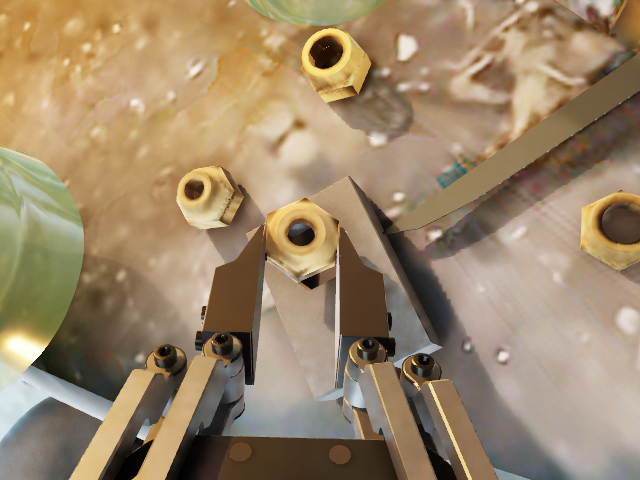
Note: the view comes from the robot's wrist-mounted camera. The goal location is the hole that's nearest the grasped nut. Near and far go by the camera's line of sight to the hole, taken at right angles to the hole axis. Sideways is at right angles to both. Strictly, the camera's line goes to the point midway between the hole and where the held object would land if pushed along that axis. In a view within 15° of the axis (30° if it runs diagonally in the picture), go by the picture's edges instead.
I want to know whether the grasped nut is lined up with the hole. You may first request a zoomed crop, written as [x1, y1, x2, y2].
[240, 160, 380, 300]
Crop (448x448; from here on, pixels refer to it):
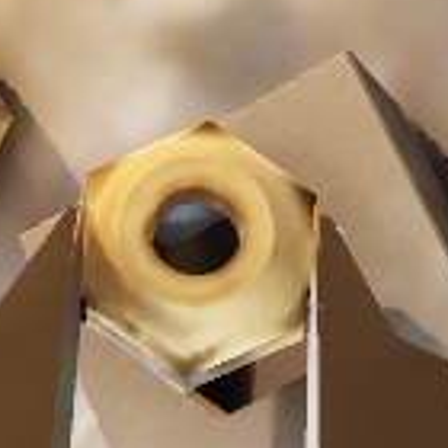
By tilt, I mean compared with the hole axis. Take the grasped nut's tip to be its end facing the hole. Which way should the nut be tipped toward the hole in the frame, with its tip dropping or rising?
rising
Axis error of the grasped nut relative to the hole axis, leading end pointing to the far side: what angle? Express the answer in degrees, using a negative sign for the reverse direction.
+18
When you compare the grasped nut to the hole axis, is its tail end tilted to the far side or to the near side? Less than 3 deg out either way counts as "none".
Near side
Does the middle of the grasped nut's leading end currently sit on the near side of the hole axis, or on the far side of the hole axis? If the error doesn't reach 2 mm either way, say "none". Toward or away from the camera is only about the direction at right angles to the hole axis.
none
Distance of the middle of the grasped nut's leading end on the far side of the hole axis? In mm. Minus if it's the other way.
+0.5
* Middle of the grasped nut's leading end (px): (195,267)
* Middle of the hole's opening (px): (232,291)
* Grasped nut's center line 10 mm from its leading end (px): (195,248)
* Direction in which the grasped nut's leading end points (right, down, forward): [-0.03, 0.21, 0.98]
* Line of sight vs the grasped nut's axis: 12 deg
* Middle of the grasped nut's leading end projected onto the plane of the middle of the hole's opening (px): (230,288)
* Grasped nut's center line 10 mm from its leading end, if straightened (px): (161,247)
